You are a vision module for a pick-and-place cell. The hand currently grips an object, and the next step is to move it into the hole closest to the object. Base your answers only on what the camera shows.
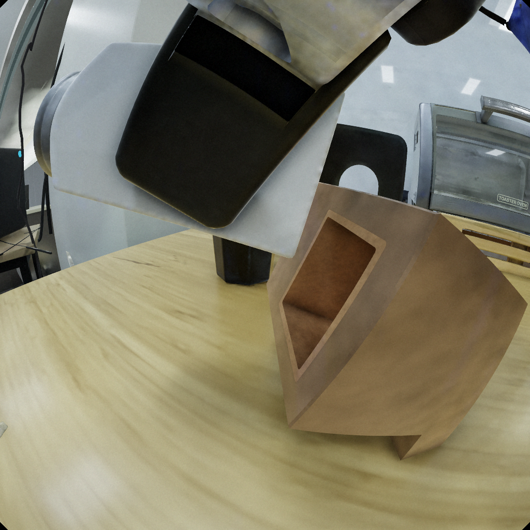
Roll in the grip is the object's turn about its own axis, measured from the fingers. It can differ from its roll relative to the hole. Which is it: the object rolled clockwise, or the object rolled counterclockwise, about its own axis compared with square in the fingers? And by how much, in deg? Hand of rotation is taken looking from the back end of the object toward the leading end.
34° counterclockwise
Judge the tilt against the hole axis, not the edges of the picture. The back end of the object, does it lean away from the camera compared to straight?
Yes
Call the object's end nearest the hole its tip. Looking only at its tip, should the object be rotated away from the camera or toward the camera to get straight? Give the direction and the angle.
Away from the camera, 3°
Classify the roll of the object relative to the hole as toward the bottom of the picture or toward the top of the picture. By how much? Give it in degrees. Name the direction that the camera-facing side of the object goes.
9° up
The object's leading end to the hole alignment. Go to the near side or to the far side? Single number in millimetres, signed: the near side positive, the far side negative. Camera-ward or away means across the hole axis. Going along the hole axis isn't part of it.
-7
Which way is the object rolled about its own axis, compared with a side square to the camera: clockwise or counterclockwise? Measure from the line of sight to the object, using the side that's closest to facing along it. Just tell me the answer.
counterclockwise
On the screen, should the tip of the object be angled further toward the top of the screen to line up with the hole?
No
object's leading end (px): (302, 180)
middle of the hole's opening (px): (316, 283)
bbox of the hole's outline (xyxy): [281, 216, 377, 370]
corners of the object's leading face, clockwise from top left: (347, 90), (293, 260), (272, 239), (305, 137)
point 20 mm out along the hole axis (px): (253, 256)
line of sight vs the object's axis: 80°
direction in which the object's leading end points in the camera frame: [0.95, 0.29, 0.14]
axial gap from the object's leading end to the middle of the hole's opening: 18 mm
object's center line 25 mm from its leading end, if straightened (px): (204, 137)
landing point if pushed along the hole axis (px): (362, 213)
